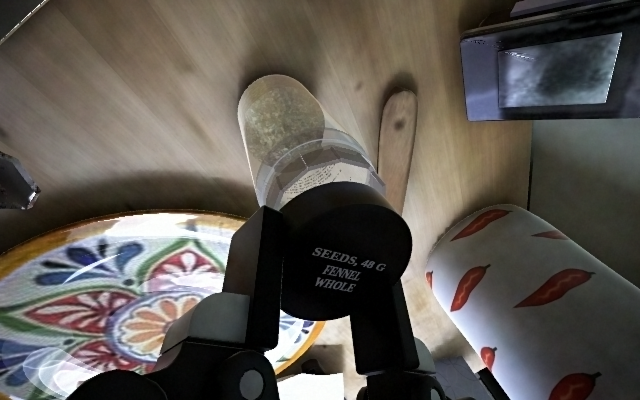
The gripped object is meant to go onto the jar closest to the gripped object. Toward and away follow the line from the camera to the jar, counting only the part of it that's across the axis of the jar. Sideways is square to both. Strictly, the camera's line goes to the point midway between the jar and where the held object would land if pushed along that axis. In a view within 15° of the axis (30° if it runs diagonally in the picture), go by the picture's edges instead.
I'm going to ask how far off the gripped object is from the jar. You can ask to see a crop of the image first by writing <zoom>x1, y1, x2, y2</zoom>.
<zoom>200, 120, 410, 330</zoom>
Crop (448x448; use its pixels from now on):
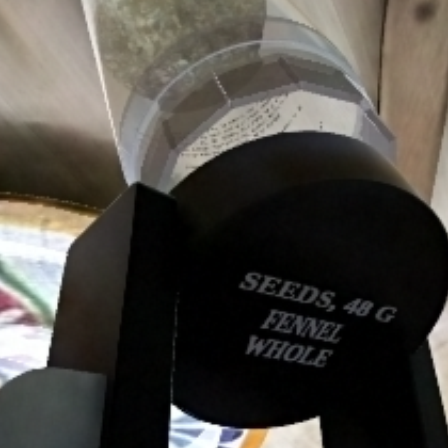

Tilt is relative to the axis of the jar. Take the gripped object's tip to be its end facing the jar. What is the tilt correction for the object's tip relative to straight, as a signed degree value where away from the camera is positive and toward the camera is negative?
-3.8°

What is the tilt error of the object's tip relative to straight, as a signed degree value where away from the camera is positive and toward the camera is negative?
+3.8°

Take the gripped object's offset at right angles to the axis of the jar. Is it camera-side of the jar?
No.

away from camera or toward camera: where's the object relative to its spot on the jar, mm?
away from camera, 7.5 mm

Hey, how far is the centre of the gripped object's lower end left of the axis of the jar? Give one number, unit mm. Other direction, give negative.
4.7

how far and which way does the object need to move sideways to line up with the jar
4.7 mm right
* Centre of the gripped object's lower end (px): (279, 261)
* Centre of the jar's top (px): (280, 200)
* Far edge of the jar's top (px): (317, 275)
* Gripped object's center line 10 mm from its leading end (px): (300, 304)
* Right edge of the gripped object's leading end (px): (409, 192)
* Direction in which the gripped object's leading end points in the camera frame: [-0.29, -0.51, 0.81]
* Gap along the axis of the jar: 4.6 mm
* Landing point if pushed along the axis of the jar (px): (269, 242)
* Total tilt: 3.9°
